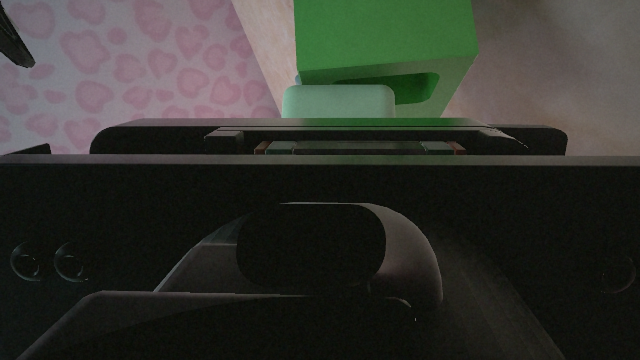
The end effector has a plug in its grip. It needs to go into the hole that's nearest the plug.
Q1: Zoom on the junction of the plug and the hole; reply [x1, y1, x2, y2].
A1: [180, 0, 500, 320]
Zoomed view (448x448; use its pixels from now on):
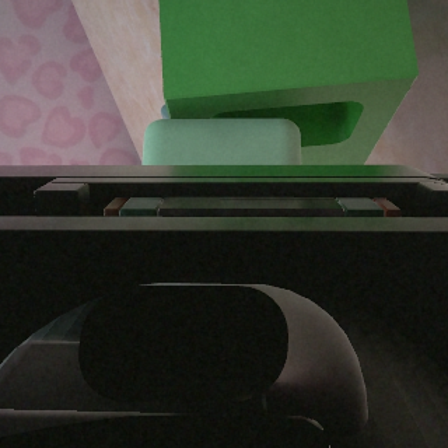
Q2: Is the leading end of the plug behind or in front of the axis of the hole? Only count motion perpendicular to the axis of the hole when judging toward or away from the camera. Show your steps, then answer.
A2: Leading end at (221, 140), hole at (282, 129)
Gap along the axis ≈ 3.8 mm
Pushed straight in, it lands at (220, 128)
Its miss has a component of 8.3 px toward the viewer
Scale that way ≈ 1.52 px/mm
Offset = 8.3 / 1.52 = 5.5 mm
=> In front
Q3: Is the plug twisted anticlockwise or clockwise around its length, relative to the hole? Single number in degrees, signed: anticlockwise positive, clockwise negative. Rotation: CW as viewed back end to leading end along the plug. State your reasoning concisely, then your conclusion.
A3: Across its leading end, its midline runs from (150, 140) to (294, 140)
Matched to the hole, that would run from (151, 141) to (294, 139)
So it's rolled about 1° clockwise
=> -1
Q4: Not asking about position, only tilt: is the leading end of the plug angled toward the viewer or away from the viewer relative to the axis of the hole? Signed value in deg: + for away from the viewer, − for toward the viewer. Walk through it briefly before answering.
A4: If it were straight, the plug would be seen about 66° from end-on
It's seen about 59° from end-on
Its back end leans 66 - 59 = 7° toward the viewer, so its leading end points away from the viewer
=> 7
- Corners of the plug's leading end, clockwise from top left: (144, 115), (299, 114), (289, 162), (156, 162)
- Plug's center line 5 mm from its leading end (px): (221, 156)
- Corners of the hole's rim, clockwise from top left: (206, 113), (368, 99), (347, 143), (211, 154)
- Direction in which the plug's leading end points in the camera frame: [0.03, -0.94, 0.33]
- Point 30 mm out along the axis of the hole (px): (292, 230)
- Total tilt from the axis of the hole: 8°
